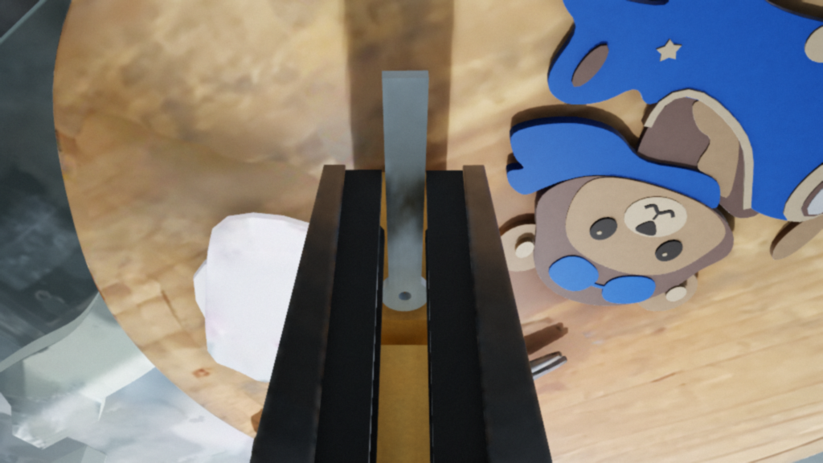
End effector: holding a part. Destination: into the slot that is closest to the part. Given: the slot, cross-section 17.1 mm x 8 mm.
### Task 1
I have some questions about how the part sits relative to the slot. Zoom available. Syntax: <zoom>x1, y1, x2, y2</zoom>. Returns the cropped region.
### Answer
<zoom>280, 180, 510, 410</zoom>
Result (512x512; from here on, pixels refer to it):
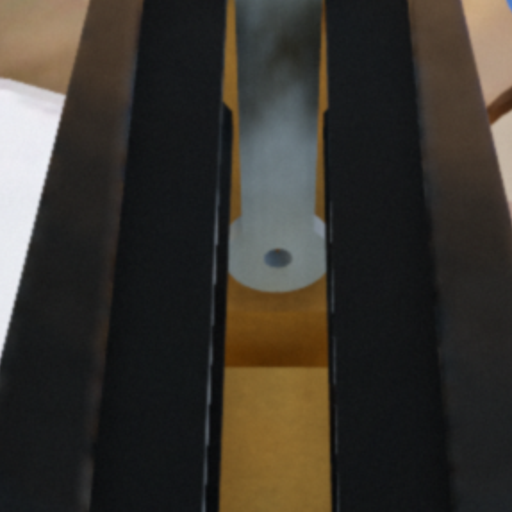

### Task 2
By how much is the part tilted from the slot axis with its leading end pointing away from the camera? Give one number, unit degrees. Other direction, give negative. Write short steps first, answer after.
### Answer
Leading end at [277, 283]
30 mm back along its center line: [278, 88]
If it were straight, that would be at [278, 82]
The difference has a component of 5.3 px toward the camera
At about 6.85 px/mm, that's 5.3 / 6.85 = 0.8 mm
Its tail end leans asin(0.8 / 30) = 2° that way, so its leading end points away from the camera
Answer: 2

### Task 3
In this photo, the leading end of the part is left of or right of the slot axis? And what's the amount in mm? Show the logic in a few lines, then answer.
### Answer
Leading end at [277, 283], slot at [274, 339]
Gap along the axis ≈ 7.3 mm
Pushed straight in, it lands at [277, 325]
Its miss has a component of 2.5 px right
Scale that way ≈ 8.75 px/mm
Offset = 2.5 / 8.75 = 0.3 mm
Answer: 0.3 mm right

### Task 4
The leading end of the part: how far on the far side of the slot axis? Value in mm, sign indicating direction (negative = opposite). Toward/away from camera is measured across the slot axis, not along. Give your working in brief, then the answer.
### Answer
Leading end at [277, 283], slot at [274, 339]
Gap along the axis ≈ 7.3 mm
Pushed straight in, it lands at [277, 325]
Its miss has a component of 13.8 px away from the camera
Scale that way ≈ 6.9 px/mm
Offset = 13.8 / 6.9 = 2.0 mm
Answer: 2.0

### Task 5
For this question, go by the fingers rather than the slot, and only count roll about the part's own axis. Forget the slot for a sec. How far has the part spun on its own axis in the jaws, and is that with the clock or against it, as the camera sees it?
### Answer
2 degrees against the clock

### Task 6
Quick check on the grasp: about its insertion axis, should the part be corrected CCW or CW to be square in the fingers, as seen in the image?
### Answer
CW
